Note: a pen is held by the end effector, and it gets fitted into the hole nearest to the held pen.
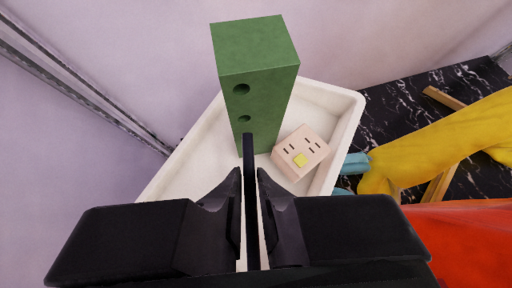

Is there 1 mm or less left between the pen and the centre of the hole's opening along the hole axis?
no
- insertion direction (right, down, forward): [-0.21, -0.91, 0.36]
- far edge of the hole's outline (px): [244, 122]
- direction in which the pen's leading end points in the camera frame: [-0.06, -0.96, 0.29]
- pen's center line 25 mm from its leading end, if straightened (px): [252, 160]
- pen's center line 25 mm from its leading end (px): [248, 162]
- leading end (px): [247, 134]
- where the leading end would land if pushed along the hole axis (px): [245, 125]
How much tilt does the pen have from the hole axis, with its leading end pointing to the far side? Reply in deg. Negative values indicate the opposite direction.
-5
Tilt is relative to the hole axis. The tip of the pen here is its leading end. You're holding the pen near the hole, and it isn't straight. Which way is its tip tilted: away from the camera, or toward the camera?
toward
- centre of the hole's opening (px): [244, 118]
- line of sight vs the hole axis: 60 deg
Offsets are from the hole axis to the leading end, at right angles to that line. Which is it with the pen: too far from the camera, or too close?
Too far from the camera, 11.5 mm.
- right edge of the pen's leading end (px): [252, 133]
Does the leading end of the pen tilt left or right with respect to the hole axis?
right
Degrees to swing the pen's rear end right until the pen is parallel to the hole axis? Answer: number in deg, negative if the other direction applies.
9
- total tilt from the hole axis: 10 deg
